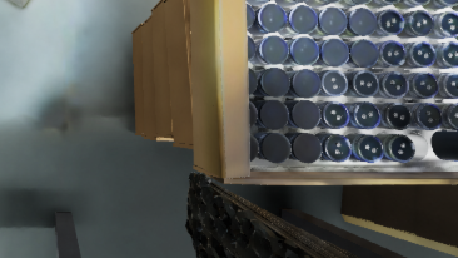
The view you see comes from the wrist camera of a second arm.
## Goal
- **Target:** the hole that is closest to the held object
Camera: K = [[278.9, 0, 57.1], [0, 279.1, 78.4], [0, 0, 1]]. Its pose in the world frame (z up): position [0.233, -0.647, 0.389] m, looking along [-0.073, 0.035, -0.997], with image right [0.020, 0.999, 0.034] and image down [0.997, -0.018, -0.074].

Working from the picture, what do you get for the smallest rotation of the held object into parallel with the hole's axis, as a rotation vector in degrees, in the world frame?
[7, 5, 0]
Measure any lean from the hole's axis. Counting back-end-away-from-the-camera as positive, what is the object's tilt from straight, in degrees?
6.2 degrees
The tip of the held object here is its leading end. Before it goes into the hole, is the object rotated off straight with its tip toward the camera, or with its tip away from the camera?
It's rotated with its tip toward the camera.
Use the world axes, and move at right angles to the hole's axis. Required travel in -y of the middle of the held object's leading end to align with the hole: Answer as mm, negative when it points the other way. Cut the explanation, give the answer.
+9
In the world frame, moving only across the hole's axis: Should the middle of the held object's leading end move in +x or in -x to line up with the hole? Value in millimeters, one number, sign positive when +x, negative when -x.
+6
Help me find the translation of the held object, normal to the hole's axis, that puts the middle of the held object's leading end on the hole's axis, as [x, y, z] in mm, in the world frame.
[5.9, -8.8, 0.0]
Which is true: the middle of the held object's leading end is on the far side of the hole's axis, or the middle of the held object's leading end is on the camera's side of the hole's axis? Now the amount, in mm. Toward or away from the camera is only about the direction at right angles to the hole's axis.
8 mm to the far side
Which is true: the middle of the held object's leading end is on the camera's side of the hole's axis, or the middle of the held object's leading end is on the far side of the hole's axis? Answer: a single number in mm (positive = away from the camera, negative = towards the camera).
+8
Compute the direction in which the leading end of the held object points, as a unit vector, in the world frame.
[0.08, -0.12, -0.99]
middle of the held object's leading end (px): (441, 144)
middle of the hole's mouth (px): (415, 146)
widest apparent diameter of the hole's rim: 29 px
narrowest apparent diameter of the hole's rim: 26 px
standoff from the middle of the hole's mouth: 21 mm
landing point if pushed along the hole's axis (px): (420, 142)
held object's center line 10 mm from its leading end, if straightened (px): (452, 145)
